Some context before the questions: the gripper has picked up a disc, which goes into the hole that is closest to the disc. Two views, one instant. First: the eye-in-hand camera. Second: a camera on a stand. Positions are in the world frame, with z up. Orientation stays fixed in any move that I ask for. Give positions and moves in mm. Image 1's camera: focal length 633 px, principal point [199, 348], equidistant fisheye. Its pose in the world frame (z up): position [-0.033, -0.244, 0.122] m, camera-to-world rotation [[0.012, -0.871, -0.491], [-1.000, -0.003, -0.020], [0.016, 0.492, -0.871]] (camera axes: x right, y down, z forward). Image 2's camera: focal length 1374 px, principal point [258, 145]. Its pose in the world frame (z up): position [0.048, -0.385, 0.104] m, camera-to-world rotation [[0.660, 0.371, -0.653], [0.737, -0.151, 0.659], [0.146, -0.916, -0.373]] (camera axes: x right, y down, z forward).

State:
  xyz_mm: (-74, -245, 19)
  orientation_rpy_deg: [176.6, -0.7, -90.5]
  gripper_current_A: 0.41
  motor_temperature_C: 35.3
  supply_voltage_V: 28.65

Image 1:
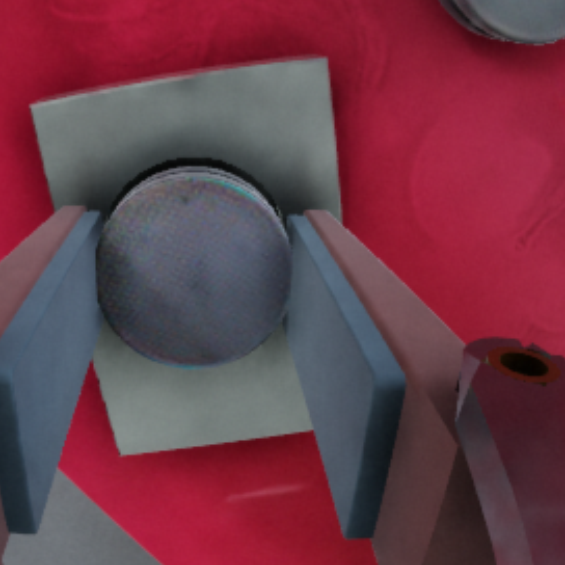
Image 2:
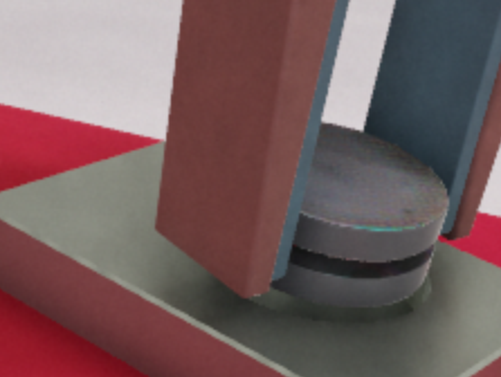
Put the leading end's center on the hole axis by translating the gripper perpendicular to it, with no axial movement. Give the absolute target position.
(-73, -245, 19)
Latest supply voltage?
28.65 V
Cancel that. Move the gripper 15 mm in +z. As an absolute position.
(-74, -245, 34)
